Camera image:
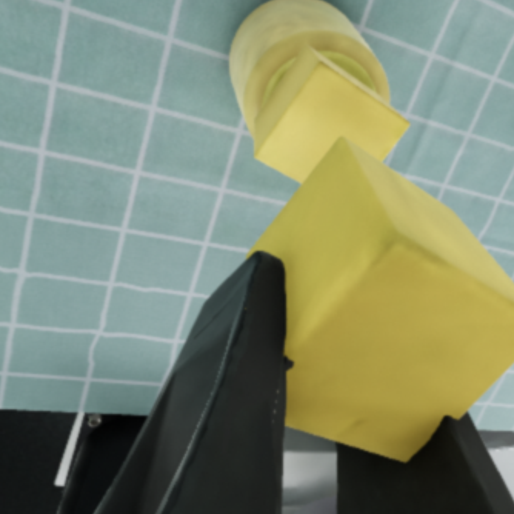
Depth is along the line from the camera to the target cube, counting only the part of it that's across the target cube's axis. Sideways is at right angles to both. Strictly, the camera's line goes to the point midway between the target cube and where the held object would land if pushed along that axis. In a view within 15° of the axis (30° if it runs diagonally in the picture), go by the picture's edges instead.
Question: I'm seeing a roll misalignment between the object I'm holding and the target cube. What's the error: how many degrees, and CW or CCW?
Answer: 2° CW

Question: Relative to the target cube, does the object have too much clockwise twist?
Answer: Yes.

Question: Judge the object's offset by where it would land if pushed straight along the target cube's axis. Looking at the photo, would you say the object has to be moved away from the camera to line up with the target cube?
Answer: No

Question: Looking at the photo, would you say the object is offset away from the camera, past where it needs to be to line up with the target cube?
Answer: Yes

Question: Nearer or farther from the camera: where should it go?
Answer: nearer

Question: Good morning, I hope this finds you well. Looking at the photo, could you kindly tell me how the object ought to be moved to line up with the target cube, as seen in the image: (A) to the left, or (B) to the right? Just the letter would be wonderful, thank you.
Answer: B

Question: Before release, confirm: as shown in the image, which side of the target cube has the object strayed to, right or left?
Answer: Left

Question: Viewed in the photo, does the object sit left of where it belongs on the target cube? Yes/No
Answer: Yes
